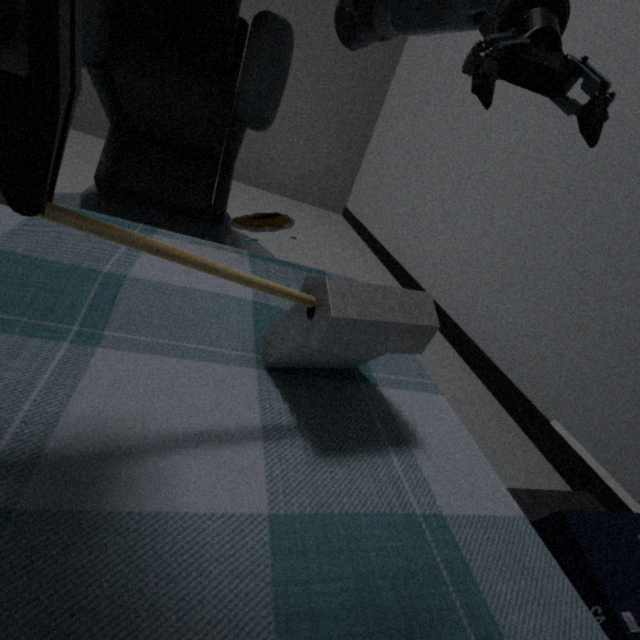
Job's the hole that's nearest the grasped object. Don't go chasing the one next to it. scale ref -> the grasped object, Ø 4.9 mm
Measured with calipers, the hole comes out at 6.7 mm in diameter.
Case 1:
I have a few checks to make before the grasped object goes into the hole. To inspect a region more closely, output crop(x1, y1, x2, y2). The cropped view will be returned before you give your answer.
crop(260, 260, 360, 360)
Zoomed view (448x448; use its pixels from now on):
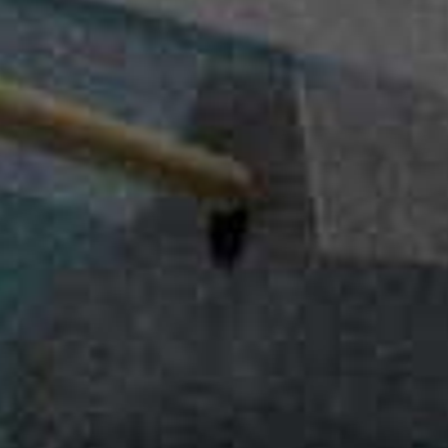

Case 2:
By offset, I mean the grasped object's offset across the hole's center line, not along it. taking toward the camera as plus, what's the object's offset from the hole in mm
+1.9 mm

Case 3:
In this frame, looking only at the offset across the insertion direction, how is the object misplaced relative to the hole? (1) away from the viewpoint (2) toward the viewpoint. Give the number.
2

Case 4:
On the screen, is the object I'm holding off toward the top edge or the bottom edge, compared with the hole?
top

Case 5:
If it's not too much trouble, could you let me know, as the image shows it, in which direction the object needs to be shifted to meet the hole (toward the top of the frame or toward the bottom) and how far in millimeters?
Toward the bottom of the frame, 3.7 mm

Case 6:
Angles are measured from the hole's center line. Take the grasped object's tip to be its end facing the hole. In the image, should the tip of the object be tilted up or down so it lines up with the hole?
up

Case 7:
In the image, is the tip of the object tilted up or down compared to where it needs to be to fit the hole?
down

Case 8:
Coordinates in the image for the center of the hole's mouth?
(227, 229)

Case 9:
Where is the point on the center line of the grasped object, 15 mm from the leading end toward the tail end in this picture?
(100, 143)

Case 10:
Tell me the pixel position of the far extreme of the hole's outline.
(210, 226)

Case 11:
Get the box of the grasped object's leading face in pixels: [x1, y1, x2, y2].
[222, 165, 252, 215]

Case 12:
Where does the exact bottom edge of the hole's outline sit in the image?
(223, 264)

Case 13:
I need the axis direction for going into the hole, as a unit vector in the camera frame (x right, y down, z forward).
[0.86, 0.07, 0.50]

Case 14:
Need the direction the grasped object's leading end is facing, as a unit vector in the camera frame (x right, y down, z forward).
[0.81, 0.26, 0.53]

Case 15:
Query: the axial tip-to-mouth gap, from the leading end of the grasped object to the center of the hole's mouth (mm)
0.4

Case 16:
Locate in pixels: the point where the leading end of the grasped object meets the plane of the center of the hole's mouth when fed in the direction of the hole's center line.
(241, 191)

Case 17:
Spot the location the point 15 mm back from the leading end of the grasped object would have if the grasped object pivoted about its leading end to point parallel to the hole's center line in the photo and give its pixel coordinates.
(91, 174)
